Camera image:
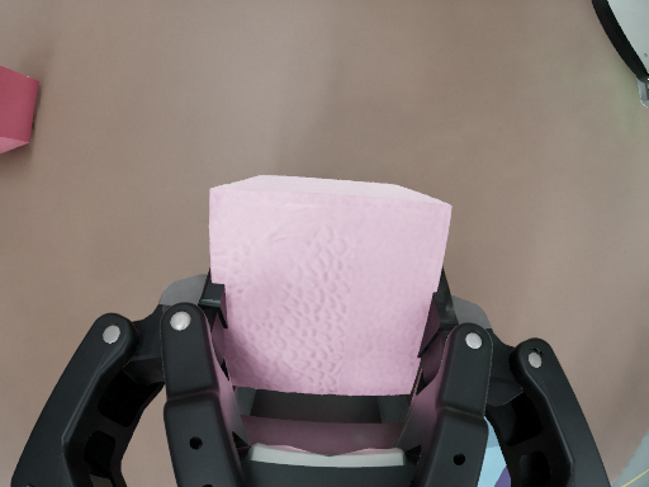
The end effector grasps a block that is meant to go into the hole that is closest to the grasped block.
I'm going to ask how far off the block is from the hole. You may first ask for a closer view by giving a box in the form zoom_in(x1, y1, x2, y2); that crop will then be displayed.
zoom_in(160, 110, 530, 480)
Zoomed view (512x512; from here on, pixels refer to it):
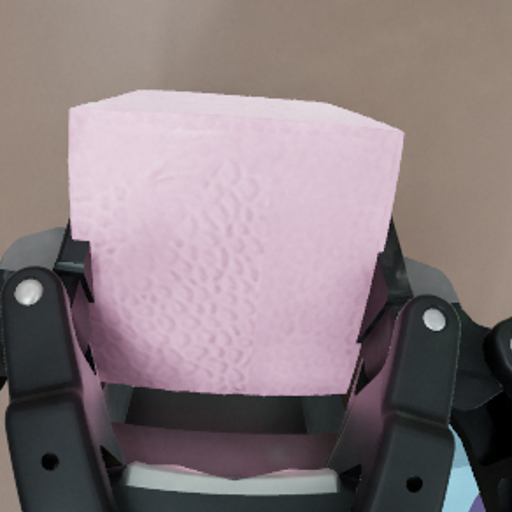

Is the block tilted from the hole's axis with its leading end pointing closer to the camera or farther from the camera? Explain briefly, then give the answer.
Leading end at [218, 321]
50 mm back along its center line: [231, 145]
If it were straight, that would be at [235, 147]
The difference has a component of 2.0 px farther from the camera
At about 0.91 px/mm, that's 2.0 / 0.91 = 2.2 mm
Its rear end leans asin(2.2 / 50) = 3° that way, so its leading end points closer to the camera
Answer: Closer
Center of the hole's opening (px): [225, 349]
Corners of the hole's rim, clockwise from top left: [139, 284], [311, 297], [351, 434], [93, 418]
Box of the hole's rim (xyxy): [93, 284, 351, 434]
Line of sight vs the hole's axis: 50°
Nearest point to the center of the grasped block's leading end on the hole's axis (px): [227, 325]
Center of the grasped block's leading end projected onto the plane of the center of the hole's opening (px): [216, 345]
